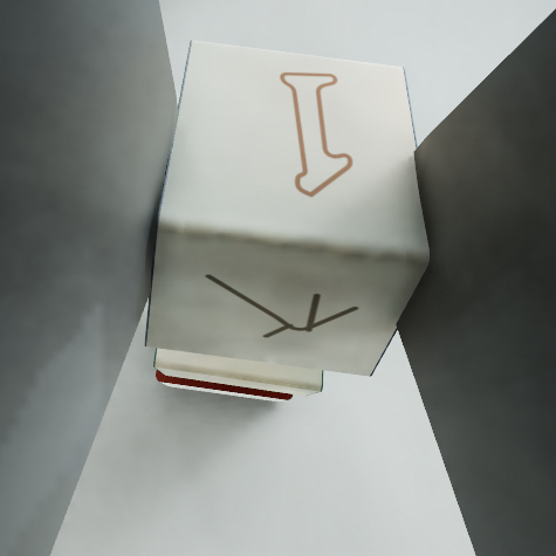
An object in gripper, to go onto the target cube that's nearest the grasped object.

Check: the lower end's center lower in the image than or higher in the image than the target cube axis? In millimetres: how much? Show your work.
Lower end at (261, 260), target cube at (246, 287)
Gap along the axis ≈ 29.9 mm
Pushed straight on, it lands at (254, 289)
Its miss has a component of 2.1 px down in the image
Scale that way ≈ 5.86 px/mm
Offset = 2.1 / 5.86 = 0.4 mm
Answer: Lower, 0.4 mm
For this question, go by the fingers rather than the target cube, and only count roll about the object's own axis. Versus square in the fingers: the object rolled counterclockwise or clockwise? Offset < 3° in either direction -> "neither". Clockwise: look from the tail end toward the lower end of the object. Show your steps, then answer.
Across its lower end, its midline runs from (161, 247) to (362, 273)
Square in the fingers, that would run from (162, 244) to (362, 275)
So it's rolled about 2° counterclockwise
Answer: neither
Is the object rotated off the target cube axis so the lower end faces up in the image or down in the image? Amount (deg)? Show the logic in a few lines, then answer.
Lower end at (261, 260)
30 mm back along its center line: (289, 132)
If it were straight, that would be at (273, 212)
The difference has a component of 83.9 px up in the image
At about 8.38 px/mm, that's 83.9 / 8.38 = 10.0 mm
Its tail end leans asin(10.0 / 30) = 19° that way, so its lower end points down in the image
Answer: Down, 19°
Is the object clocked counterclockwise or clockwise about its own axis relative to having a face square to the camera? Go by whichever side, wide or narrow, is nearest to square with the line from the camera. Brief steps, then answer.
Across its lower end, its midline runs from (161, 247) to (362, 273)
Square to the camera, that would run from (165, 233) to (362, 288)
So it's rolled about 9° counterclockwise
Answer: Counterclockwise
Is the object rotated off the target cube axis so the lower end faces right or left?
Left
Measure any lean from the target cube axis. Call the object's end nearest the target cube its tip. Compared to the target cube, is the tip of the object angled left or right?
Left.
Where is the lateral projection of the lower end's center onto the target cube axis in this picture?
(251, 257)
